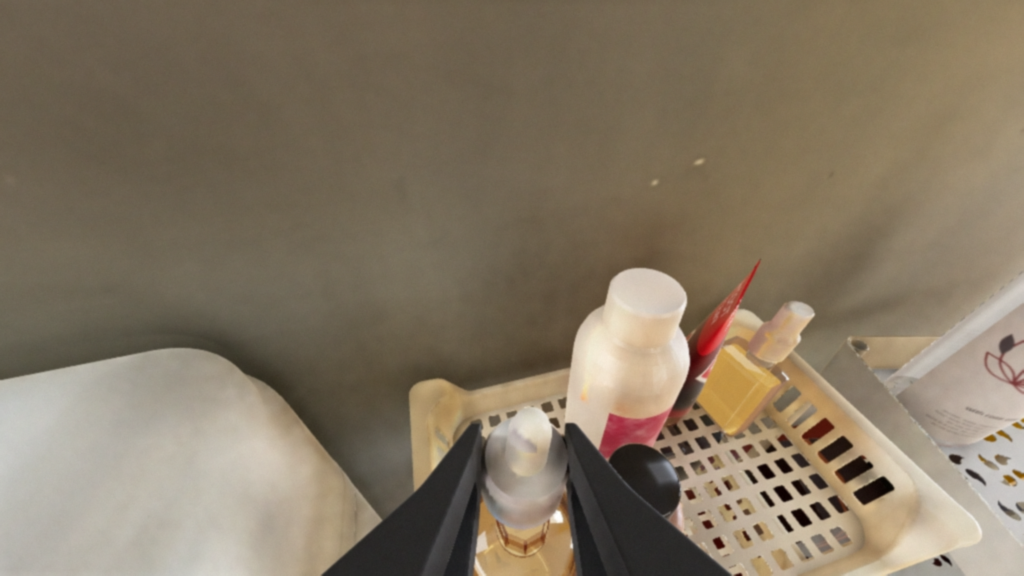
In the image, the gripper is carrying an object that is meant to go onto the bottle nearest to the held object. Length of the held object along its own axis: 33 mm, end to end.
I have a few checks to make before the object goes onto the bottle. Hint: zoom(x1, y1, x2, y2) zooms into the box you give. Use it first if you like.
zoom(430, 386, 620, 576)
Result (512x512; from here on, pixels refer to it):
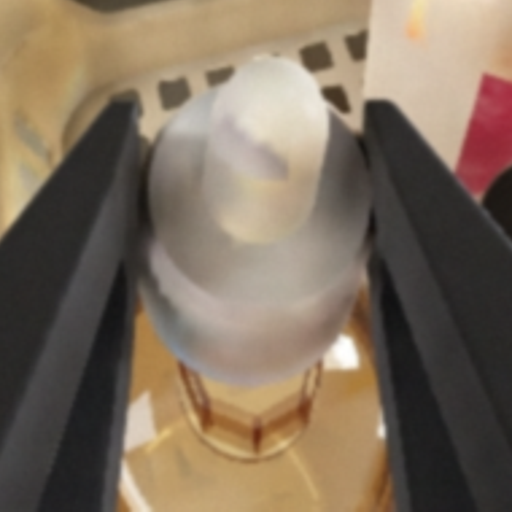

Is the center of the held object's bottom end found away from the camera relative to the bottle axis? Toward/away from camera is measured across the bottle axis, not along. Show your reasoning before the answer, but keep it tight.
Leading end at (248, 256), bottle at (250, 338)
Gap along the axis ≈ 32.2 mm
Pushed straight on, it lands at (248, 353)
Its miss has a component of 14.5 px toward the camera
Scale that way ≈ 8.6 px/mm
Offset = 14.5 / 8.6 = 1.7 mm
Answer: No

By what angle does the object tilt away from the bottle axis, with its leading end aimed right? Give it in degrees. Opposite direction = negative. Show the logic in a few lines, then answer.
Leading end at (248, 256)
30 mm back along its center line: (248, 126)
If it were straight, that would be at (246, 122)
The difference has a component of 1.8 px right
At about 11.27 px/mm, that's 1.8 / 11.27 = 0.2 mm
Its tail end leans asin(0.2 / 30) = 0° that way
Answer: 0

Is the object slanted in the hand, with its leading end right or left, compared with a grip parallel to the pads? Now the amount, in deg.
Left, 1°
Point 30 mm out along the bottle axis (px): (249, 248)
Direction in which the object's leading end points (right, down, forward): [0.02, 0.74, 0.67]
